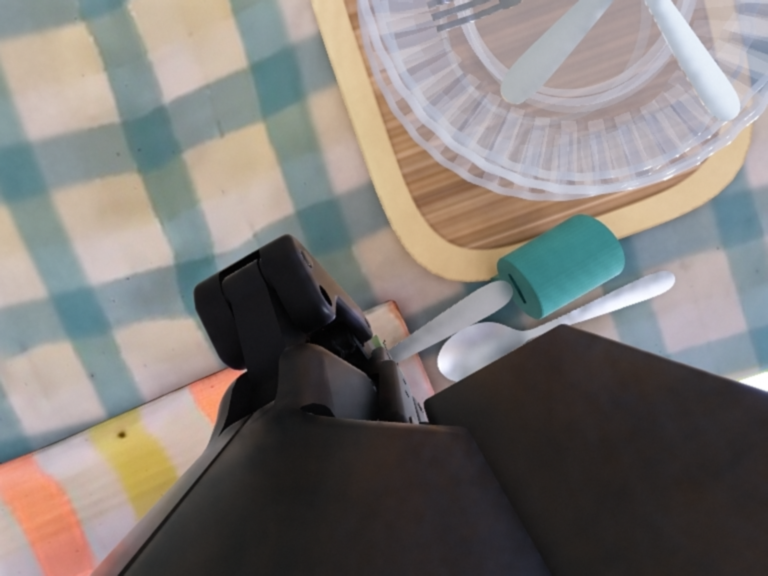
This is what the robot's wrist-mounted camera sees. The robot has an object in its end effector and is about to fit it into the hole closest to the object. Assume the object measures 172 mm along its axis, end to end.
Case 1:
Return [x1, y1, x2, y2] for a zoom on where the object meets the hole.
[410, 210, 530, 330]
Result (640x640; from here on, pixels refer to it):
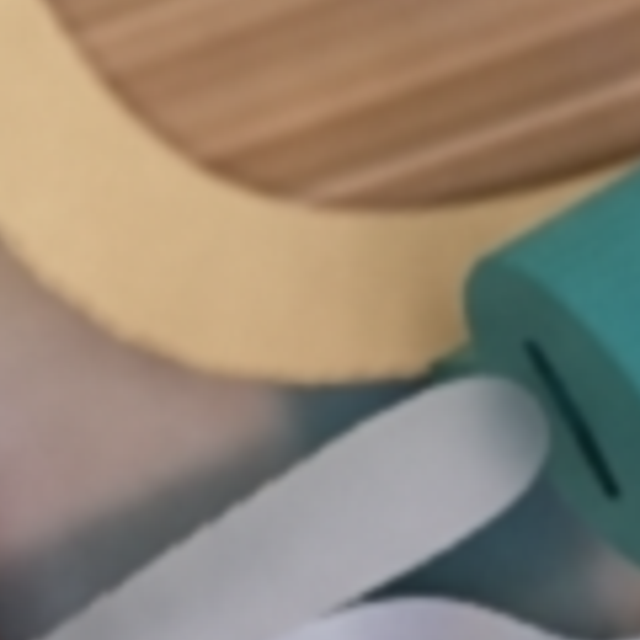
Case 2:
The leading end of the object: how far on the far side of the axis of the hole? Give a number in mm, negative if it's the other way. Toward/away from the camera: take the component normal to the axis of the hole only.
-2
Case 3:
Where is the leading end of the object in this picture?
x=539, y=408
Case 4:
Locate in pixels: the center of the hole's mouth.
x=575, y=422
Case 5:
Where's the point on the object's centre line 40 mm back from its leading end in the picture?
x=199, y=603
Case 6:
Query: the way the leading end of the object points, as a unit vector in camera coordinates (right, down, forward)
[0.87, -0.50, 0.00]
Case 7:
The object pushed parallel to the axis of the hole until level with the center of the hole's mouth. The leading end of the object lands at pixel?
x=563, y=395
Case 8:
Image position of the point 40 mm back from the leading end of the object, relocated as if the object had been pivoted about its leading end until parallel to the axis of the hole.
x=199, y=605
